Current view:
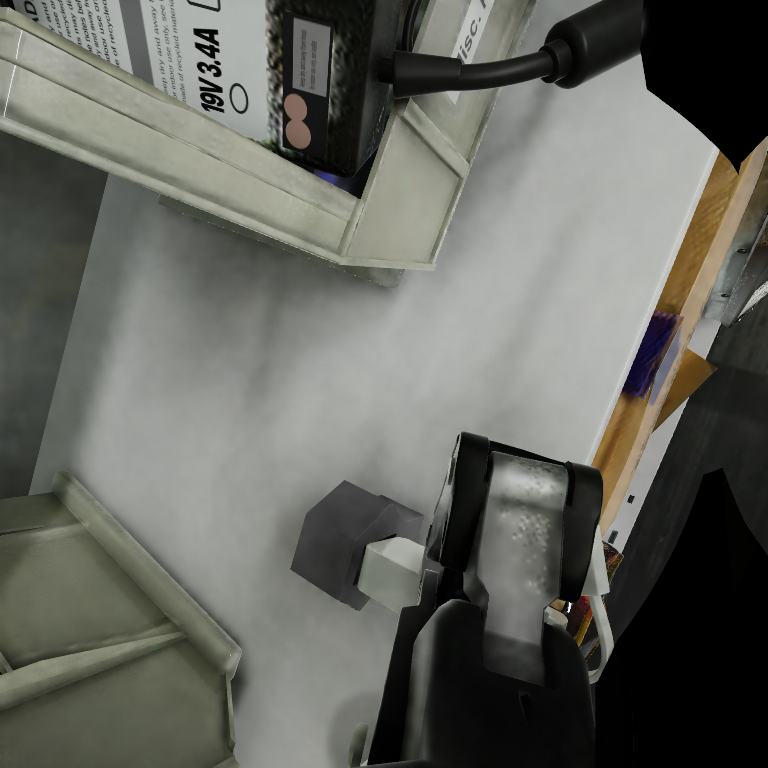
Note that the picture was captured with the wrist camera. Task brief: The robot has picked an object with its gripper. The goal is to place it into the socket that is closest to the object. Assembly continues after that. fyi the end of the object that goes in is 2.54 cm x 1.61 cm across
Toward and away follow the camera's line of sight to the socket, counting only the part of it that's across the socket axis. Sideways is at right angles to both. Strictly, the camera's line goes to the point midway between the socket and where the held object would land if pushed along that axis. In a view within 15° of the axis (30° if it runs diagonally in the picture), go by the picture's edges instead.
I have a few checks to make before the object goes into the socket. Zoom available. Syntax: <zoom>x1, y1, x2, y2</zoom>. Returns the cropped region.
<zoom>280, 500, 440, 660</zoom>
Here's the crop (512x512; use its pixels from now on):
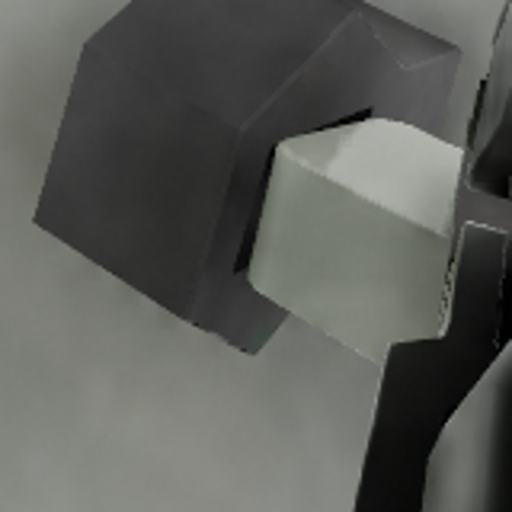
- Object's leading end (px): (312, 190)
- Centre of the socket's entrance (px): (306, 186)
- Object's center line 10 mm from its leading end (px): (377, 225)
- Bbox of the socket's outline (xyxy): [231, 105, 374, 276]
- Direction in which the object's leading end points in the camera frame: [-0.76, -0.19, 0.62]
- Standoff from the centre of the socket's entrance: 6.7 mm
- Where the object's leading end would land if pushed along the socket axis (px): (268, 165)
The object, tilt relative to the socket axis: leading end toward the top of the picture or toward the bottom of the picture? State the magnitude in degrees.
1 degree down
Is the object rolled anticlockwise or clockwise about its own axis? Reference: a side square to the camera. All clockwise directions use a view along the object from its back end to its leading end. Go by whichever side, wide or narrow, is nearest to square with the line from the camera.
Anticlockwise
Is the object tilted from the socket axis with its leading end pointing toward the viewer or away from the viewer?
Away
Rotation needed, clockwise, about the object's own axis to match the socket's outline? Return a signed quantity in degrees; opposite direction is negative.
0
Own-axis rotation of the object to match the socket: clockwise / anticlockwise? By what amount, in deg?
0 degrees
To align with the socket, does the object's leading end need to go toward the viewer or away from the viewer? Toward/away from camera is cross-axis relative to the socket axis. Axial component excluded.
Away
